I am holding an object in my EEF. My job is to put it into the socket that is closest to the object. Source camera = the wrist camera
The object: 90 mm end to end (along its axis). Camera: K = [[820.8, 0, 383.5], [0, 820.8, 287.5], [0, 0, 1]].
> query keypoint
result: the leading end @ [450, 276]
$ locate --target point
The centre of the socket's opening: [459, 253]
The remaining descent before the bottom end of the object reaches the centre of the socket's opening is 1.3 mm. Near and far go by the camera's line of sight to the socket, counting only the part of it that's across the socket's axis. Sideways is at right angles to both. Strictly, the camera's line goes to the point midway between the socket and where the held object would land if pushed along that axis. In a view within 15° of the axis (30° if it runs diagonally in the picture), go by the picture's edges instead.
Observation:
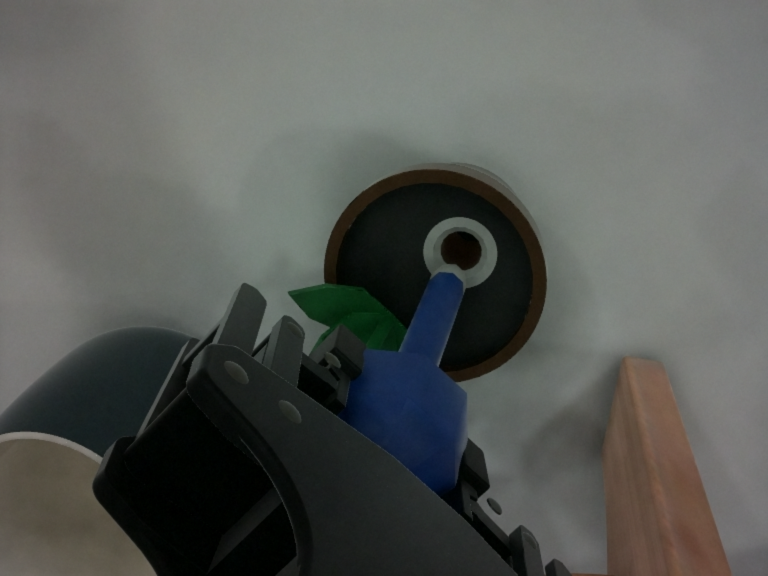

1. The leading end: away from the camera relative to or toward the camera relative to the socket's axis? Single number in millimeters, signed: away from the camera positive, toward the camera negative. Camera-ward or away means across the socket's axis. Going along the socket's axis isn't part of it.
7
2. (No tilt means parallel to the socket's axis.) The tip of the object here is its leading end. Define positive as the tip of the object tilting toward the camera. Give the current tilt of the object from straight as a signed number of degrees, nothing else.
11
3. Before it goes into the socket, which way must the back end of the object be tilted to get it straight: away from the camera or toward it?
The back end must be tilted 11° toward the camera.
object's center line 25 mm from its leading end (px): [434, 319]
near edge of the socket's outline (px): [469, 230]
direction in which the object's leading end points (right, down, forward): [0.25, -0.48, 0.84]
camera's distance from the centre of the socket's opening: 24.5 cm
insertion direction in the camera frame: [0.21, -0.32, 0.93]
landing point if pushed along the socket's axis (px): [451, 275]
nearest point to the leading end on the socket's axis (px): [459, 254]
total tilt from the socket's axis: 11 deg
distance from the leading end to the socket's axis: 7 mm
